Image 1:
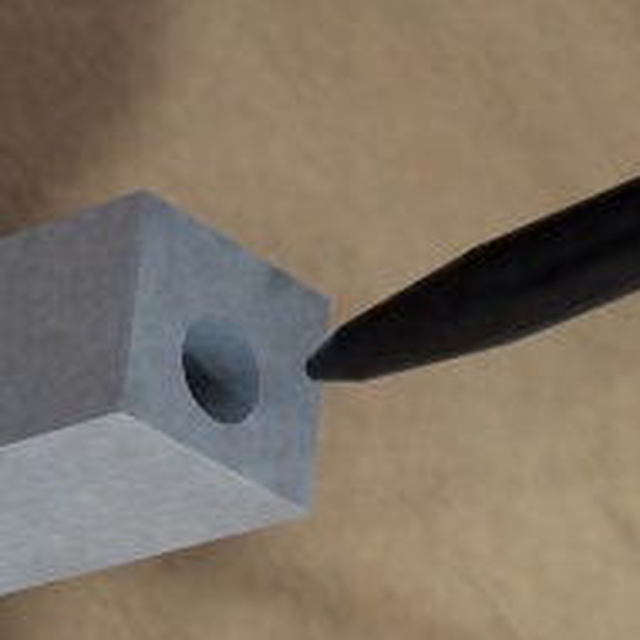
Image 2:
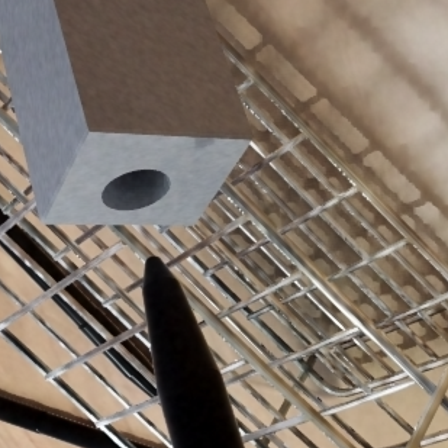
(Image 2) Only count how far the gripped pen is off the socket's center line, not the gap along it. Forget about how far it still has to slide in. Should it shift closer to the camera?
Yes
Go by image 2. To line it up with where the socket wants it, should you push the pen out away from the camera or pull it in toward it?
Pull in
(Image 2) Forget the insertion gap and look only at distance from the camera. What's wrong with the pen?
Too far from the camera.
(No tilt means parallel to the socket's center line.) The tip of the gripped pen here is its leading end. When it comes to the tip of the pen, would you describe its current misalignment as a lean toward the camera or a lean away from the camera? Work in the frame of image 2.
Away
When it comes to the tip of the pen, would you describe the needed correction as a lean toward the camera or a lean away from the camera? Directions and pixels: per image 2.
Toward
